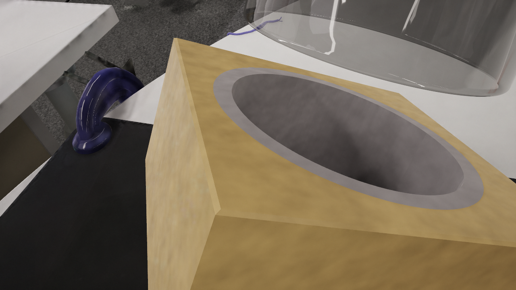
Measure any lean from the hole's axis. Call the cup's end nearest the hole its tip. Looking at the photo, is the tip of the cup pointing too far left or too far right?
It's pointing too far right.

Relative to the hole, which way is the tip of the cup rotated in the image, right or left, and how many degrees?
Right, 5 degrees

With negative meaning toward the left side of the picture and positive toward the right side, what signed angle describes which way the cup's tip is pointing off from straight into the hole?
+5°

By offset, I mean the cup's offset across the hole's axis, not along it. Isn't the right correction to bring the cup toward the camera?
No

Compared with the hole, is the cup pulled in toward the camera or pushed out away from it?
Pulled in

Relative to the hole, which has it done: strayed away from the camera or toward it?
toward

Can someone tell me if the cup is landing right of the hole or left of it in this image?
It's landing left of it.

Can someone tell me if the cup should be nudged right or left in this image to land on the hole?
It should be nudged right.

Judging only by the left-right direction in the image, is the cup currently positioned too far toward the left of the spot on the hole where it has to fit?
Yes
